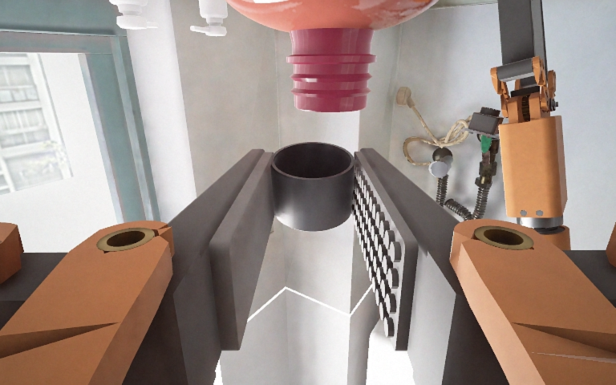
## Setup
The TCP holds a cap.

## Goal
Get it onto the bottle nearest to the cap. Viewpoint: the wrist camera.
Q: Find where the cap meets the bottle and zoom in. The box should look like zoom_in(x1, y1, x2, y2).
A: zoom_in(190, 40, 410, 260)
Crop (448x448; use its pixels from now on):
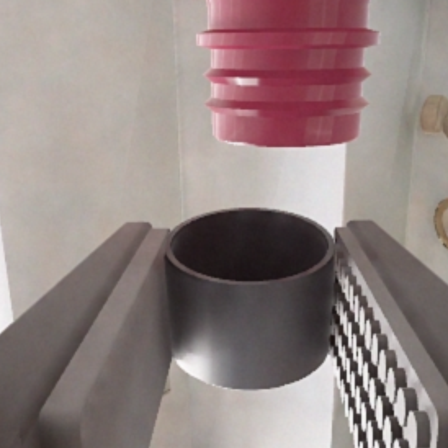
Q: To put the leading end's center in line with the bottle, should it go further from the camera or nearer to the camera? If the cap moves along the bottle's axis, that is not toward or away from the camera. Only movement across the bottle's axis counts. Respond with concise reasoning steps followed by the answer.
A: Leading end at [249, 242], bottle at [285, 137]
Gap along the axis ≈ 14.4 mm
Pushed straight on, it lands at [249, 143]
Its miss has a component of 6.4 px nearer to the camera
Scale that way ≈ 0.92 px/mm
Offset = 6.4 / 0.92 = 7.0 mm
Answer: further
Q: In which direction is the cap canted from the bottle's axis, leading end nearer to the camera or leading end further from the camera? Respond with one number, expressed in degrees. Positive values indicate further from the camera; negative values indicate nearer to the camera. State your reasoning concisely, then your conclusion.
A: Leading end at [249, 242]
10 mm back along its center line: [249, 299]
If it were straight, that would be at [249, 304]
The difference has a component of 4.3 px further from the camera
At about 2.28 px/mm, that's 4.3 / 2.28 = 1.9 mm
Its rear end leans asin(1.9 / 10) = 11° that way, so its leading end points nearer to the camera
Answer: -11
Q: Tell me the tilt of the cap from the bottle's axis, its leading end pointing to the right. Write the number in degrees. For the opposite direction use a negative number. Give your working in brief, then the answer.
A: Leading end at [249, 242]
10 mm back along its center line: [249, 299]
If it were straight, that would be at [249, 304]
The difference has a component of 0.7 px to the left
At about 6.44 px/mm, that's 0.7 / 6.44 = 0.1 mm
Its rear end leans asin(0.1 / 10) = 1° that way, so its leading end points to the right
Answer: +1
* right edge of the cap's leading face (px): [337, 243]
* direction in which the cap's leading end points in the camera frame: [0.00, -0.85, -0.53]
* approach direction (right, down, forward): [-0.01, -0.93, -0.36]
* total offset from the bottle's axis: 8.7 mm
